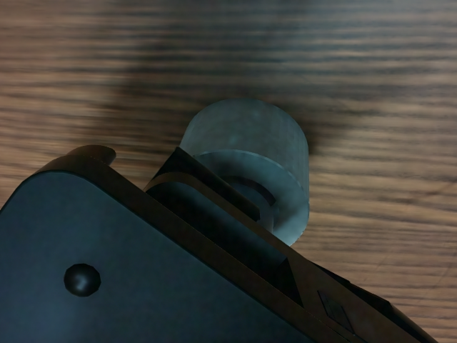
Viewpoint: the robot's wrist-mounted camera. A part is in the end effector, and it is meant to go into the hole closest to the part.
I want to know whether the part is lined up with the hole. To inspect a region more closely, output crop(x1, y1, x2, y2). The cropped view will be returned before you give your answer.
crop(150, 120, 320, 290)
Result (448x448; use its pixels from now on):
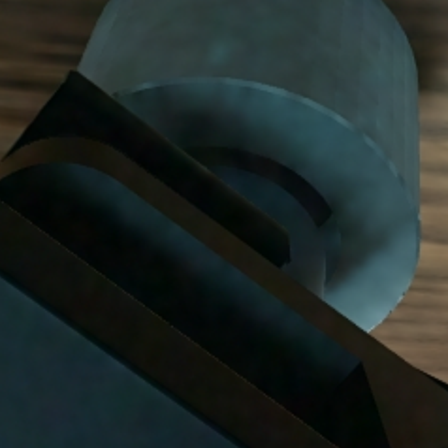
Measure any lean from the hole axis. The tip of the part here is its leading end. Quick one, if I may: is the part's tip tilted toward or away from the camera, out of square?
Away
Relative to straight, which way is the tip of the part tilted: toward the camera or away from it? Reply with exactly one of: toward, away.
away
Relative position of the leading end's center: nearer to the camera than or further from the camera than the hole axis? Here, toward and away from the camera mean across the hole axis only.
Nearer
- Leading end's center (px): (216, 260)
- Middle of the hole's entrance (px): (220, 239)
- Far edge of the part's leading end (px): (200, 344)
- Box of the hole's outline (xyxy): [104, 146, 341, 321]
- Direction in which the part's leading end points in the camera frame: [0.13, -0.46, 0.88]
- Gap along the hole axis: 6.3 mm
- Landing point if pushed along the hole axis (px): (222, 231)
